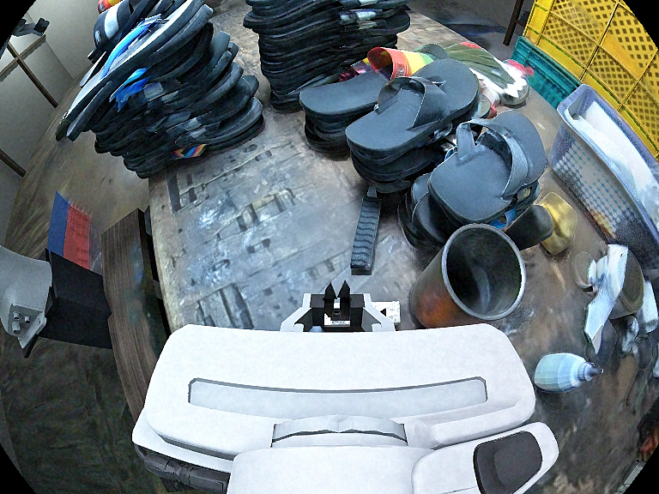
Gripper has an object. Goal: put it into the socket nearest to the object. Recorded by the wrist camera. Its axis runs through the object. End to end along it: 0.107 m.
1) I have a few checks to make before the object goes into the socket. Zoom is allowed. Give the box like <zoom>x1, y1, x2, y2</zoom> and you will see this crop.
<zoom>280, 270, 380, 370</zoom>
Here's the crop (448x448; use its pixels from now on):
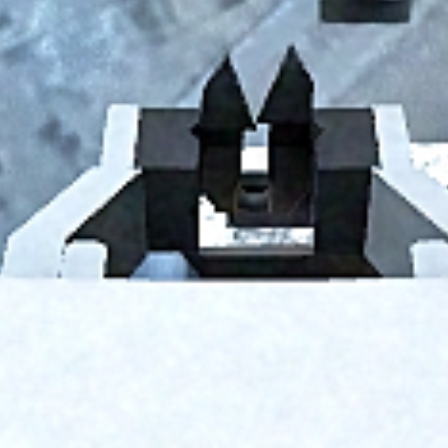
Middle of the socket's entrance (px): (279, 199)
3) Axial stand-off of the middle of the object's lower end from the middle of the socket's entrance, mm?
Can't tell exactly when looking along the axis: probably 0 to 24 mm. A look from the side would settle it.
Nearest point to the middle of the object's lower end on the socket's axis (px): (278, 194)
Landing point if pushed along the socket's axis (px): (254, 208)
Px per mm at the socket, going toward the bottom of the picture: 4.5
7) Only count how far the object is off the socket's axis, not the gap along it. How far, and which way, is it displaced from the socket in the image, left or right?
5.7 mm left
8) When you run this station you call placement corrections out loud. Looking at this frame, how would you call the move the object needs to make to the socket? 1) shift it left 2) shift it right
2
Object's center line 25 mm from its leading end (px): (253, 180)
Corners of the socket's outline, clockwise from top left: (228, 172), (330, 171), (331, 225), (228, 227)
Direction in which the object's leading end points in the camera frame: [0.02, 0.43, 0.90]
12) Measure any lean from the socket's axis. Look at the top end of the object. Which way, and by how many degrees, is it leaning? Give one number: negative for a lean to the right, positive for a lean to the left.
-3°
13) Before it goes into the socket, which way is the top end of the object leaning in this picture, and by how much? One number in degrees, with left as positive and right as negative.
-3°
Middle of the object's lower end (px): (252, 204)
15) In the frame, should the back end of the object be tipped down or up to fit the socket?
down
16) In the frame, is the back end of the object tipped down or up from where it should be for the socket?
up
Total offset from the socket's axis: 6.0 mm
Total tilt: 5°
